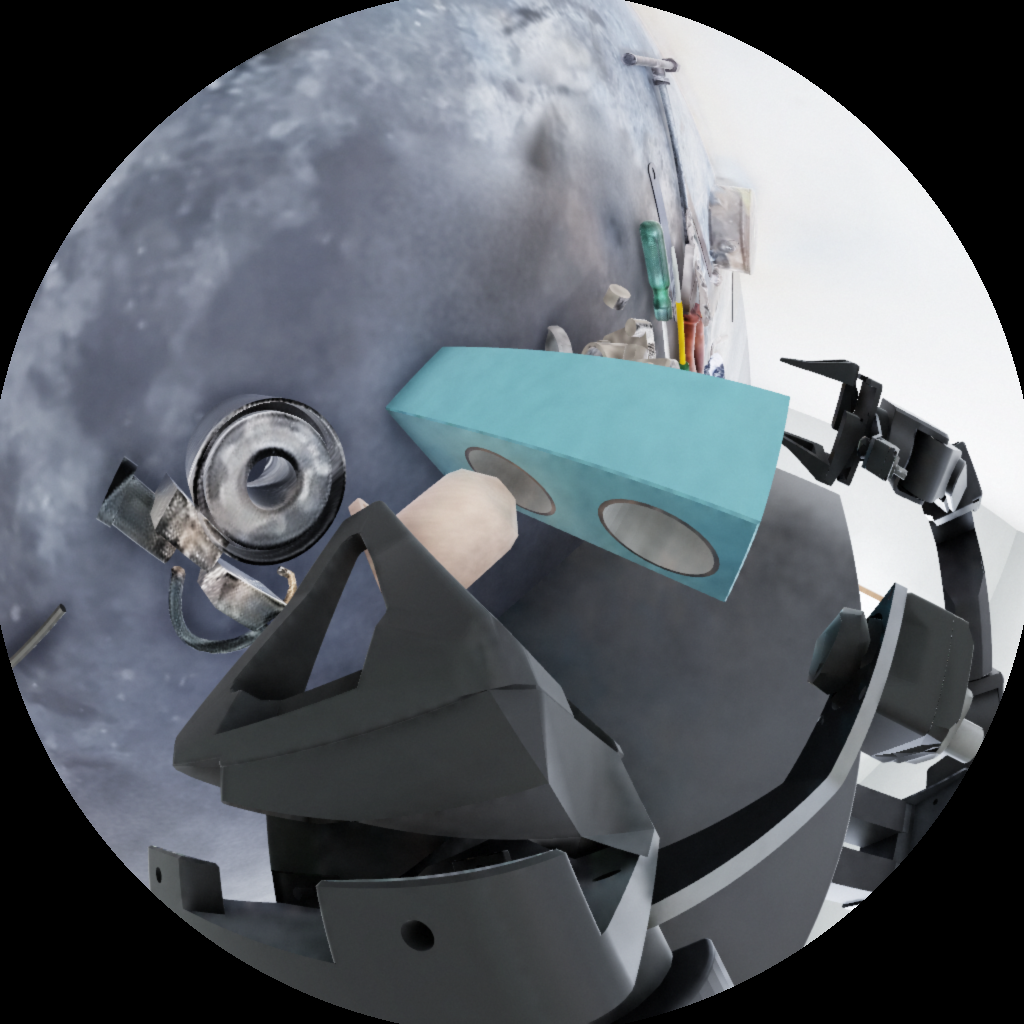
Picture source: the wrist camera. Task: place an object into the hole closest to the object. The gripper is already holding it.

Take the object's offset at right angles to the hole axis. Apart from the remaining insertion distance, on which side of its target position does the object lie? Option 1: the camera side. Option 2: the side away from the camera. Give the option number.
1
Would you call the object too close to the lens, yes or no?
Yes
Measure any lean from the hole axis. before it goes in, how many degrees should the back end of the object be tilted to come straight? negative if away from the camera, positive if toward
+12°
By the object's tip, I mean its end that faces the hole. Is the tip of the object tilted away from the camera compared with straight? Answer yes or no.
no
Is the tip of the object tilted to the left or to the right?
The tip is tilted to the right.
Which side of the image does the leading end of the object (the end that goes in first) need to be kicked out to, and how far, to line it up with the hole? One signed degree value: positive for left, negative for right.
14°
